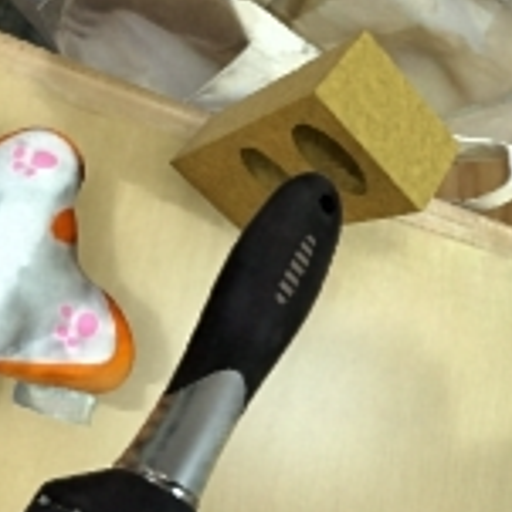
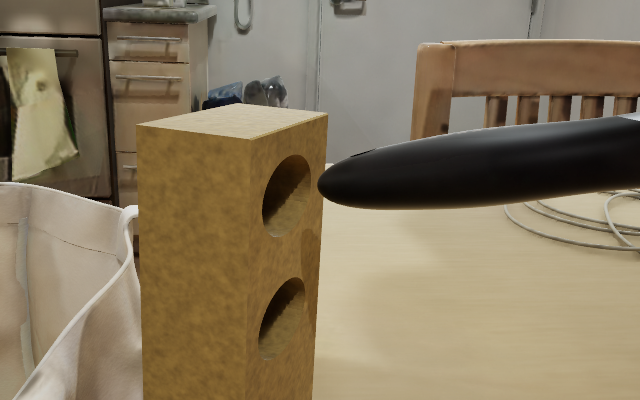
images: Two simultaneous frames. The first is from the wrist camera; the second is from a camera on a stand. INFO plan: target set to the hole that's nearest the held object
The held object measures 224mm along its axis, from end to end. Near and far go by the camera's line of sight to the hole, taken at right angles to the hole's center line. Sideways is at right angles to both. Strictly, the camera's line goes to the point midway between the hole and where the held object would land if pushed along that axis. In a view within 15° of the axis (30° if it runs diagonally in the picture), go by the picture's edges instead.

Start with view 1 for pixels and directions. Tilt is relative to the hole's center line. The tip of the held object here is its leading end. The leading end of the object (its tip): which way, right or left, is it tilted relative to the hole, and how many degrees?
Left, 6°

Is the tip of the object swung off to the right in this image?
No.

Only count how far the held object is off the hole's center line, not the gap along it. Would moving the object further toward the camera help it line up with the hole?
No

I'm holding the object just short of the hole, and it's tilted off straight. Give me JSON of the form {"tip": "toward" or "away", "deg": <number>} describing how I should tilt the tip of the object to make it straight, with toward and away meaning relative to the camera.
{"tip": "toward", "deg": 13}

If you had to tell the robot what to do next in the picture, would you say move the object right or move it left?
I'd say move it left.
